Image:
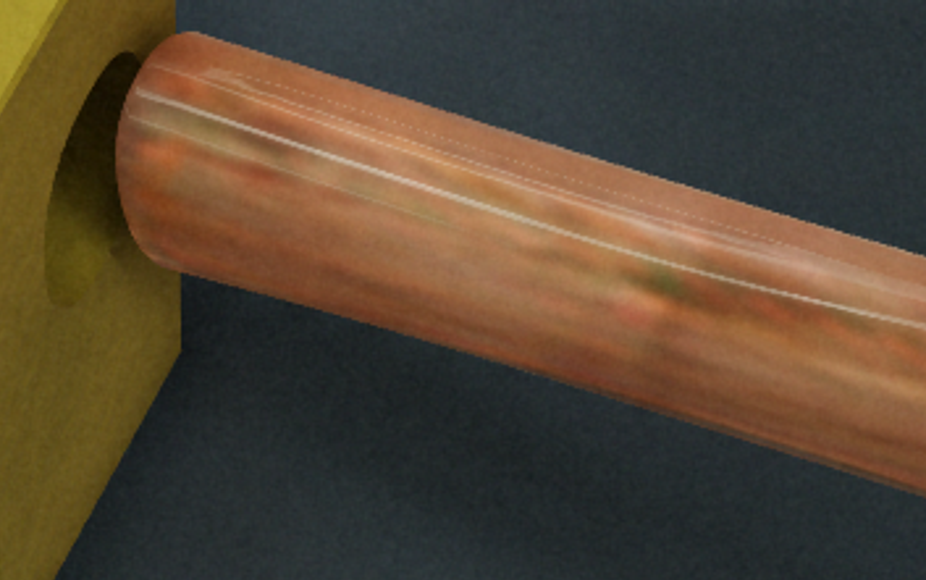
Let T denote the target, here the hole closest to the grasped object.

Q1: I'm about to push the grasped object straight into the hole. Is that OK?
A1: No. Tilt the grasped object's rear end 3 deg toward the bottom of the picture and 12 deg away from the viewer, pivoting on its leading end. Move the grasped object 6.1 mm toward the bottom of the picture and 5.8 mm toward the viewer. Then guide it straight in.
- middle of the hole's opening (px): (94, 182)
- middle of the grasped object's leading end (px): (165, 146)
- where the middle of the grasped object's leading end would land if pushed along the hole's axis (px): (128, 133)
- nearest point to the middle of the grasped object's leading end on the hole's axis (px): (131, 195)
